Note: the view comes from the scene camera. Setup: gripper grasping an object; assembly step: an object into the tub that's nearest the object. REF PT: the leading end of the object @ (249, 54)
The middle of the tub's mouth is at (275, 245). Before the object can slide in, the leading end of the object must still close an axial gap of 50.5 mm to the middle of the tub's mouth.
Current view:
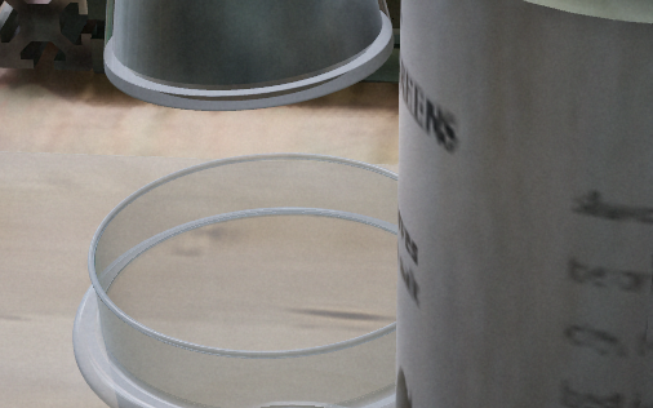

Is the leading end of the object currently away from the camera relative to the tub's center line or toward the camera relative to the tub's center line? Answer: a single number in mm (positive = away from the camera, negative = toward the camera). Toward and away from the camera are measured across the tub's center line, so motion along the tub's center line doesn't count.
-3.2
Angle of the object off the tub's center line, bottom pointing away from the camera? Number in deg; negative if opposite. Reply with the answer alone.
-5
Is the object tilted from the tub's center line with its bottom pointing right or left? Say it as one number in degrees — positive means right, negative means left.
3
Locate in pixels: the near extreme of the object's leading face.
(251, 111)
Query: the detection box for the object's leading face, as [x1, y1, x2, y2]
[105, 2, 394, 113]
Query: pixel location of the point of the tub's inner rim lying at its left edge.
(92, 254)
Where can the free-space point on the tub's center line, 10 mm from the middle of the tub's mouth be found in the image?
(273, 208)
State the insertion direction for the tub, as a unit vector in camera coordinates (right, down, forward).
[0.03, 0.86, 0.51]
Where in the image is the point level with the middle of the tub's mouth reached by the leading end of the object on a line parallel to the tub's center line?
(259, 253)
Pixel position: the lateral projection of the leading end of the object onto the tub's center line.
(266, 47)
